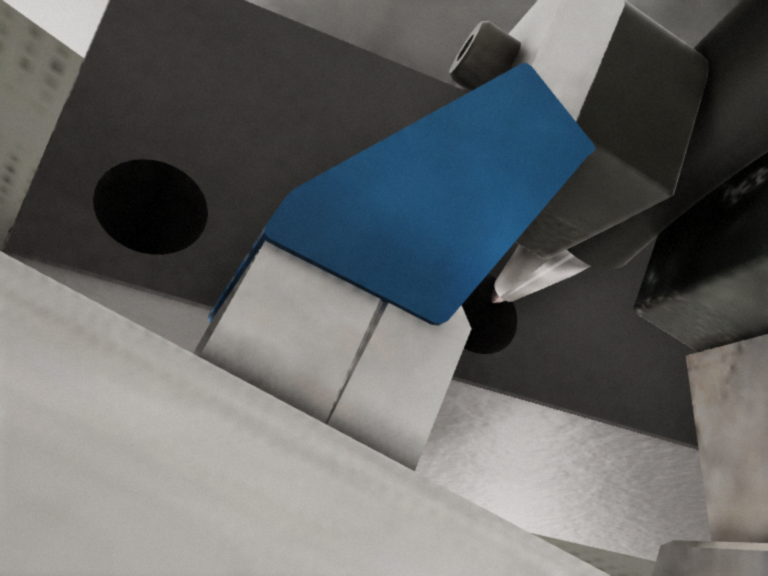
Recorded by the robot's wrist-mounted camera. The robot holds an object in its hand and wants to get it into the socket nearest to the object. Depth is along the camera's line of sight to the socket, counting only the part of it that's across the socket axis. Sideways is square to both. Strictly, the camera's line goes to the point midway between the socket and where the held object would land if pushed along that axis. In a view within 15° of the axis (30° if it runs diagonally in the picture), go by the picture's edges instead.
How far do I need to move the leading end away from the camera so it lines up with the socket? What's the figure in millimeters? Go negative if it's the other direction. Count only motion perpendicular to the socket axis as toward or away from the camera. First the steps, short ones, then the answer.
Leading end at (492, 300), socket at (475, 308)
Gap along the axis ≈ 7.2 mm
Pushed straight in, it lands at (465, 323)
Its miss has a component of 16.5 px toward the camera
Scale that way ≈ 5.66 px/mm
Offset = 16.5 / 5.66 = 2.9 mm
Answer: 2.9
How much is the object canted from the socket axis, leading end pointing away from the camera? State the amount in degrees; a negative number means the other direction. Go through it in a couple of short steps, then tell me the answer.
If it were straight, the object would be seen about 42° from end-on
It's seen about 45° from end-on
Its rear end leans 45 - 42 = 3° away from the camera, so its leading end points toward the camera
Answer: -3
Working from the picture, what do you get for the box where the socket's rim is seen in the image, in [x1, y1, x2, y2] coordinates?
[431, 265, 517, 354]
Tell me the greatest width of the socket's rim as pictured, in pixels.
98 px
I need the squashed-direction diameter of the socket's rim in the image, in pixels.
74 px
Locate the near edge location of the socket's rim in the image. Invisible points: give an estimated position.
(445, 333)
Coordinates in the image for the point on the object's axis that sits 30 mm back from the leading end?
(659, 162)
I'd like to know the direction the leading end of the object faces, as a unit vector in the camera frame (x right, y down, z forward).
[-0.44, 0.47, 0.77]
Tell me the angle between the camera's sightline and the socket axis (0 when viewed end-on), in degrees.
40°
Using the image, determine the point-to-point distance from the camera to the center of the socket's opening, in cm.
10.9 cm
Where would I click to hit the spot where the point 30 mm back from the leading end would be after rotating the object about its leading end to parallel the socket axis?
(650, 167)
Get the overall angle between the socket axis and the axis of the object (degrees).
3°
